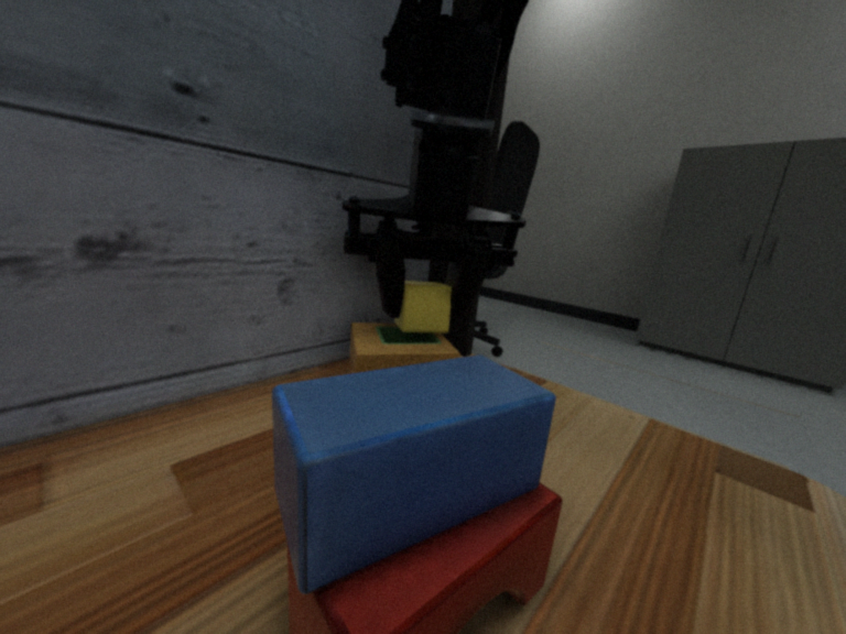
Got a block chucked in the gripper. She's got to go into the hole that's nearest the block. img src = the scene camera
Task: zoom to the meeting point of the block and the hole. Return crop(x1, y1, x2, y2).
crop(370, 230, 530, 390)
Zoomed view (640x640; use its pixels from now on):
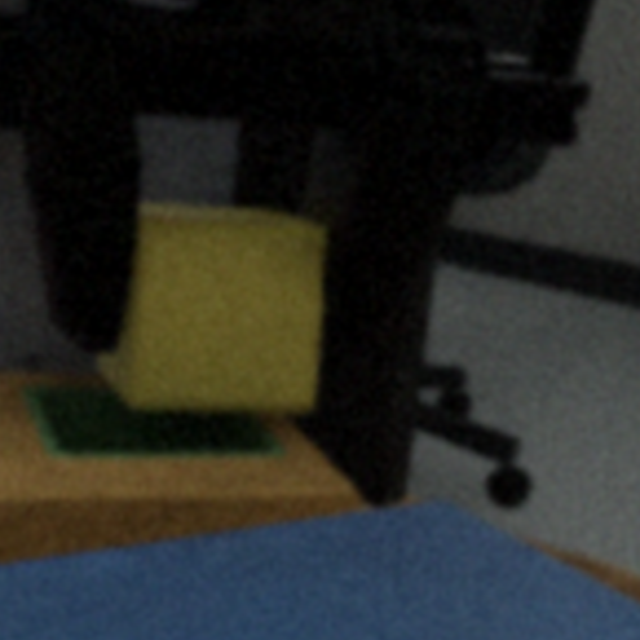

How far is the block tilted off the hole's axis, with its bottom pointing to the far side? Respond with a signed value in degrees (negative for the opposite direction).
-5

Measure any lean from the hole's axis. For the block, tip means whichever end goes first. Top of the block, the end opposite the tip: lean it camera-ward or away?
Camera-ward

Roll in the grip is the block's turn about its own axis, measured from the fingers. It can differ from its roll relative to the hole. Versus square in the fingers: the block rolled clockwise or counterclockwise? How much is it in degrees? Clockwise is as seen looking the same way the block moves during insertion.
6 deg counterclockwise

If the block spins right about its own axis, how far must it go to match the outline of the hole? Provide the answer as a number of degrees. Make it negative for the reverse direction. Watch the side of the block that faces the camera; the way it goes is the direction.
1

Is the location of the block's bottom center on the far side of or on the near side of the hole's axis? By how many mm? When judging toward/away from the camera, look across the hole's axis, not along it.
Hard to tell from this view: somewhere between 6 mm to the far side and 16 mm to the far side. A closer look or another angle would help.

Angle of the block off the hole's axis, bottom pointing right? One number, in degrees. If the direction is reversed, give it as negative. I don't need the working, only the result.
0

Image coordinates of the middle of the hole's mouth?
(148, 419)

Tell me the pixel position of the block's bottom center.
(201, 394)

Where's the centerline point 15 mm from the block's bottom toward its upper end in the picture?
(208, 304)

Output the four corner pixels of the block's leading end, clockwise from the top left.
(96, 373), (264, 378), (315, 416), (127, 412)

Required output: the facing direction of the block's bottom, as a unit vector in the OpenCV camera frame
[-0.08, 0.98, 0.17]

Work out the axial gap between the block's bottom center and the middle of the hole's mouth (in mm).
2

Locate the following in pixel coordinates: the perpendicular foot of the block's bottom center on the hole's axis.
(148, 410)

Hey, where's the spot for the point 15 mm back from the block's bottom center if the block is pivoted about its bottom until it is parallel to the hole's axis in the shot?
(208, 305)

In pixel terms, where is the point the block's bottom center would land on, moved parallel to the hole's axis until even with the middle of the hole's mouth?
(200, 402)
